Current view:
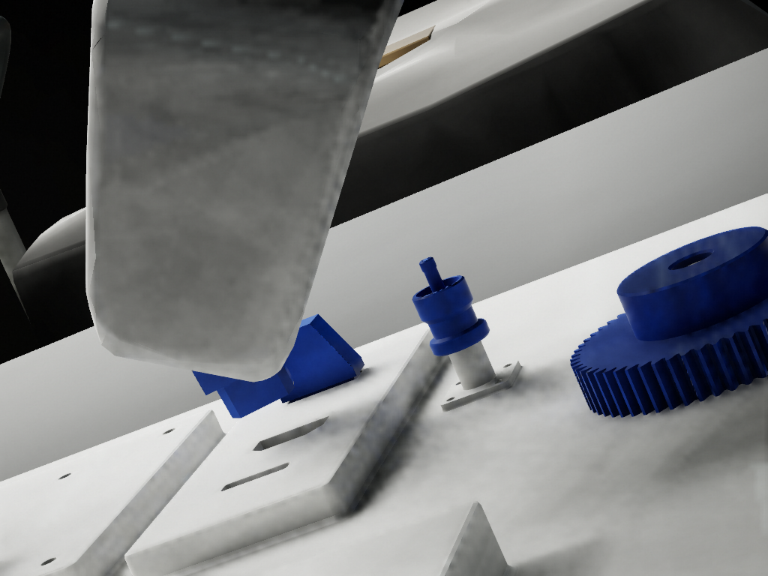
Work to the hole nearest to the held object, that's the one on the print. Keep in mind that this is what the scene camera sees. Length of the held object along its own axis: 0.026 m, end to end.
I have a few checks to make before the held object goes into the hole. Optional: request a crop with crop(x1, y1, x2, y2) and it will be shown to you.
crop(190, 330, 350, 490)
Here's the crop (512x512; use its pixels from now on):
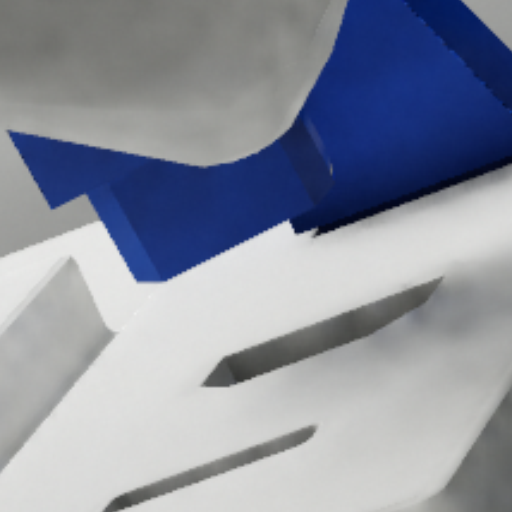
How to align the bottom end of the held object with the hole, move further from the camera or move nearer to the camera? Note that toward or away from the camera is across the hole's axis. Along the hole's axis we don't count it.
Nearer
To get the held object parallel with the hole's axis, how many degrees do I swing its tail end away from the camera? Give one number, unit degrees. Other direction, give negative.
15
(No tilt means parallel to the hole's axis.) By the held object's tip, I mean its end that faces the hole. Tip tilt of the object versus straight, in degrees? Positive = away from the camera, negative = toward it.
+15°
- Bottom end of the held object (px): (233, 221)
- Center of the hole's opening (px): (320, 334)
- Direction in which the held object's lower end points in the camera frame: [0.42, 0.81, 0.41]
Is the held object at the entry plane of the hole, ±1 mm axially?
No
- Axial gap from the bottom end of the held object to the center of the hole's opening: 9 mm
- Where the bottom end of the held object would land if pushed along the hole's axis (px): (283, 330)
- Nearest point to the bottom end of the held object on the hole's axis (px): (269, 224)
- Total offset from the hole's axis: 7 mm
